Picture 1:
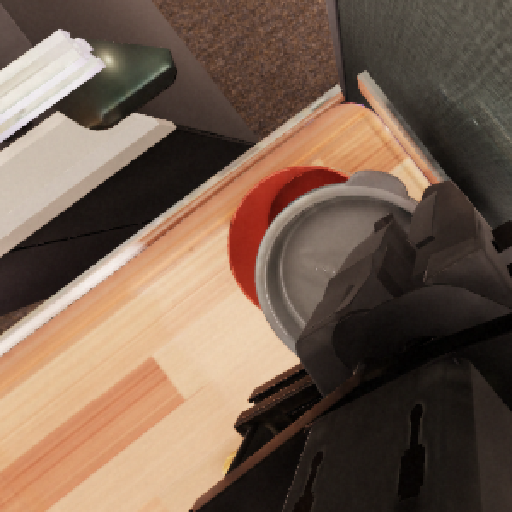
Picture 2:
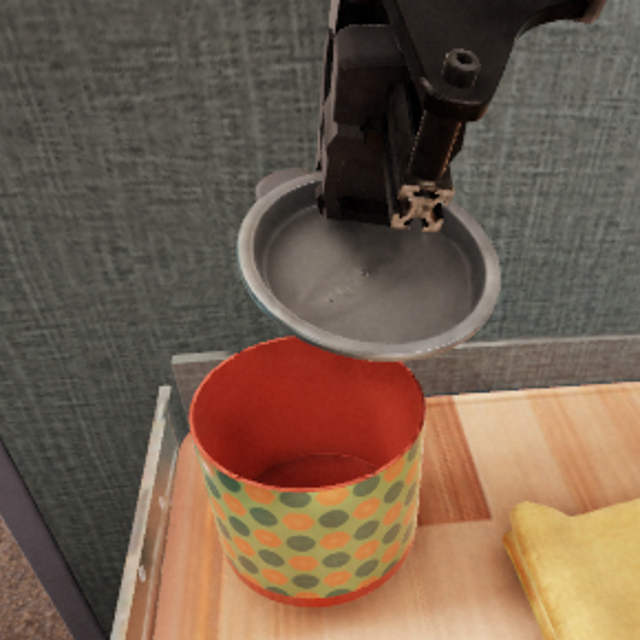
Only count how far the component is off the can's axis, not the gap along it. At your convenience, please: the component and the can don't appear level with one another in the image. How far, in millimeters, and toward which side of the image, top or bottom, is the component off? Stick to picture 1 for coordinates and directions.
Toward the bottom, 5.2 mm
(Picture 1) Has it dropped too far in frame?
Yes
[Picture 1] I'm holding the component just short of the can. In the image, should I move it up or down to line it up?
up
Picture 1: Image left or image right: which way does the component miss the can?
Image right
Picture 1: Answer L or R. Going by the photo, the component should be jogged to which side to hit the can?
L
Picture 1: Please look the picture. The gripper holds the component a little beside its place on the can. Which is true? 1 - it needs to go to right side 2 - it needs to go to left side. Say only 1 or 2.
2
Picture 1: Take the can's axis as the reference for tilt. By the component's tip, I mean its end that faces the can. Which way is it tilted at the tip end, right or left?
right
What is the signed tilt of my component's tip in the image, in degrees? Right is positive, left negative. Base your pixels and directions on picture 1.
7.6°
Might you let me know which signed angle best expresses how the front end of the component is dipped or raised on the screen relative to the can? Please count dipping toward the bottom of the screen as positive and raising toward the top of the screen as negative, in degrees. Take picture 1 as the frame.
-13.2°
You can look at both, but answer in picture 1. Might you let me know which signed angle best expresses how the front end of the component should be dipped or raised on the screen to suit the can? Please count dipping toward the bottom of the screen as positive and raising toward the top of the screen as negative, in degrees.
+13.2°
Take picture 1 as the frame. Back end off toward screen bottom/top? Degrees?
Toward screen bottom, 13.2°
